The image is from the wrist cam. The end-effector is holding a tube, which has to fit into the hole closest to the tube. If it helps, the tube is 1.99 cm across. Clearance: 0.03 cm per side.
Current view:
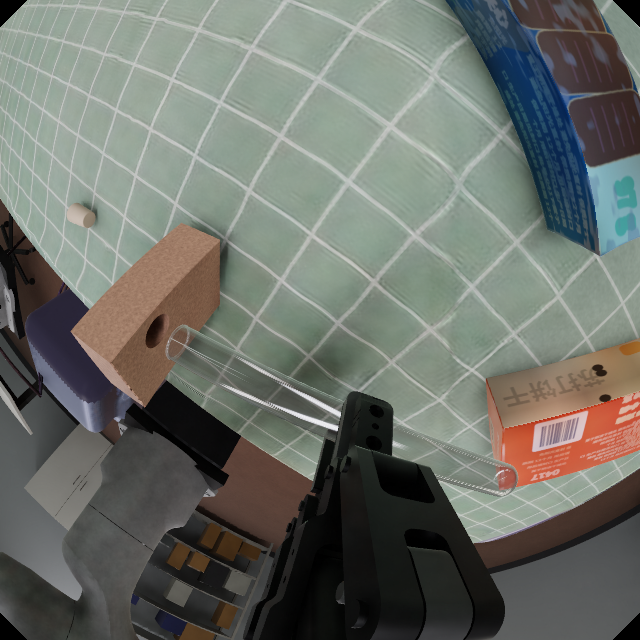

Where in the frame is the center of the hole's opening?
(157, 331)
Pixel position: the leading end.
(177, 341)
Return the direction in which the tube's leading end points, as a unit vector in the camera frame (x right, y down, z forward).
[-0.91, -0.40, 0.08]
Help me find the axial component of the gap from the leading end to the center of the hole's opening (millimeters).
13.8 mm
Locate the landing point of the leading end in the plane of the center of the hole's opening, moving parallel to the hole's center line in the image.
(157, 329)
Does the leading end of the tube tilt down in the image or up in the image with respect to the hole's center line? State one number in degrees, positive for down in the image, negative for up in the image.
1
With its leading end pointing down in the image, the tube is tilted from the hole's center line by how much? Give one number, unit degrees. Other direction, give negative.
1
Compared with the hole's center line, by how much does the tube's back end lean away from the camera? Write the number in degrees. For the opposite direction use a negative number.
-4
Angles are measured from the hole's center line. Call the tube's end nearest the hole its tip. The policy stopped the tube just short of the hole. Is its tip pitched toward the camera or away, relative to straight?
Its tip is pitched away from the camera.
